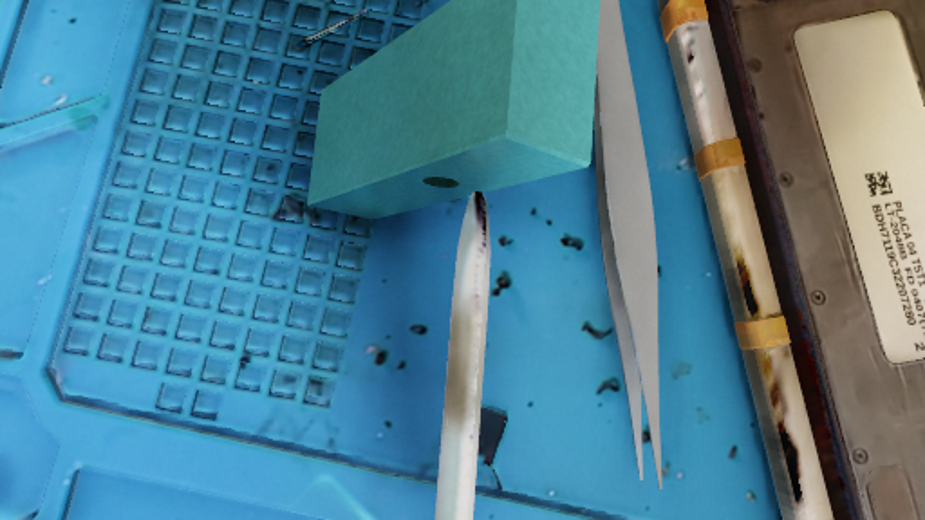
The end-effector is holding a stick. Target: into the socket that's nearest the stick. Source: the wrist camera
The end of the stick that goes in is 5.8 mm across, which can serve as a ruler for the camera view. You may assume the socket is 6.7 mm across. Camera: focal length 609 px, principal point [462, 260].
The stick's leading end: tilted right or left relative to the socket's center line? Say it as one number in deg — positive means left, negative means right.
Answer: +0.5
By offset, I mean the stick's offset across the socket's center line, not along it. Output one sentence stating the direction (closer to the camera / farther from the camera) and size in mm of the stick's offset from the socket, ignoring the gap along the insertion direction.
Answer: The stick is 3.5 mm closer to the camera.
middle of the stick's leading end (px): [478, 192]
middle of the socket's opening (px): [441, 182]
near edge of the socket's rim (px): [441, 177]
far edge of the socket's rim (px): [441, 187]
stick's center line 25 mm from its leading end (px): [467, 338]
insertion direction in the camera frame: [0.09, -0.99, 0.14]
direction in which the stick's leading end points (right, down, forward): [0.08, -0.99, 0.14]
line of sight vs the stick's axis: 75.4 degrees
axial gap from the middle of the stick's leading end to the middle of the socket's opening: 2.2 mm
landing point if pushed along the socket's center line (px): [479, 180]
